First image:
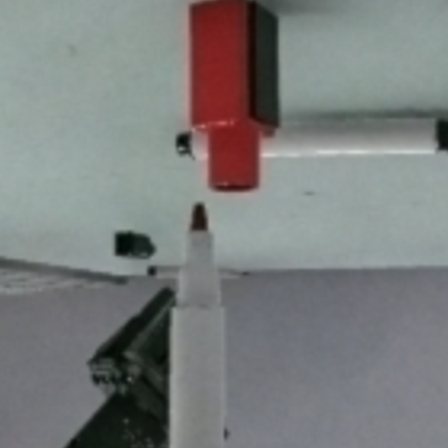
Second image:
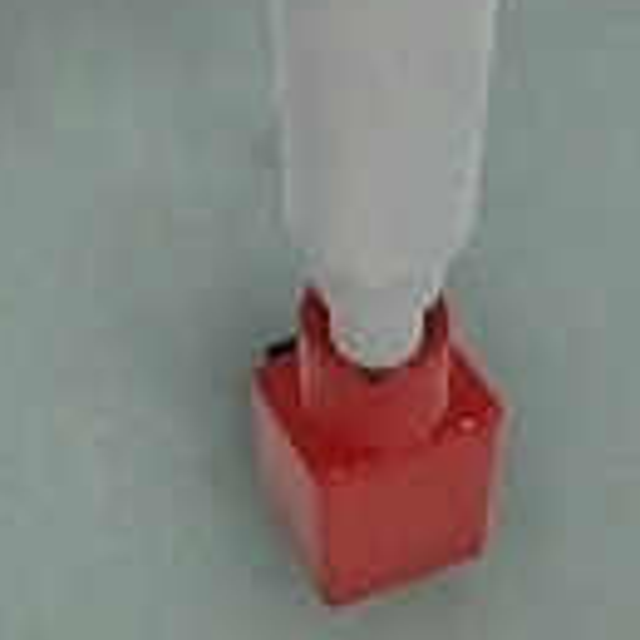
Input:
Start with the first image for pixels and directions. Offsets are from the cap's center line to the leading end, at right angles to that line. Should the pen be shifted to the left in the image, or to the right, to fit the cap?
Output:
It should be shifted to the right.
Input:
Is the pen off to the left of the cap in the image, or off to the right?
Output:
It's off to the left.
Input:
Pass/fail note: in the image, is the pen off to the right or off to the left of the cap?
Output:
Off to the left
